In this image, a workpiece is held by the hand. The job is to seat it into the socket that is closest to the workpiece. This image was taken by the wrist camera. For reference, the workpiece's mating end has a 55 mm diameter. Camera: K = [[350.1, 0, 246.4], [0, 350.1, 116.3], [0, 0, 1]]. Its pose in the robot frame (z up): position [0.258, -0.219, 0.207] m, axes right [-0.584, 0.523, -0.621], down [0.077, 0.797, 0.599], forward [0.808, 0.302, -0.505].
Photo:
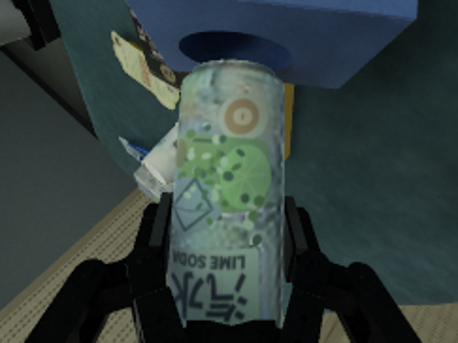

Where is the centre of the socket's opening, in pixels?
(235, 55)

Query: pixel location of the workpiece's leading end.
(234, 73)

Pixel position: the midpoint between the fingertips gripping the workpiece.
(227, 211)

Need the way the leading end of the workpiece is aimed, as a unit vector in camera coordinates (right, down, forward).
[0.03, -0.98, 0.21]

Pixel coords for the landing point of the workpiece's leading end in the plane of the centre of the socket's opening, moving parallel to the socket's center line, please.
(235, 65)

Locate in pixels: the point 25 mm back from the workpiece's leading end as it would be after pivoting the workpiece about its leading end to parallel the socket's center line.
(228, 118)

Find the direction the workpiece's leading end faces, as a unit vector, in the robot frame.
[0.07, -0.70, -0.71]

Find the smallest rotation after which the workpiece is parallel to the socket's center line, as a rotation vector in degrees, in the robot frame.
[3, 3, -3]

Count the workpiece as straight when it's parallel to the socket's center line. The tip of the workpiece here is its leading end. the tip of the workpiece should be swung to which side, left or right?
right

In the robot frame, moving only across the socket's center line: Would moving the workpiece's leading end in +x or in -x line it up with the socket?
-x

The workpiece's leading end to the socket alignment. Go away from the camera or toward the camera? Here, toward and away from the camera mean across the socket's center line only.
Toward

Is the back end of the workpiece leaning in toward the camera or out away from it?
toward

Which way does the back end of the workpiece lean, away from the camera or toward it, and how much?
Toward the camera, 2.2 degrees.
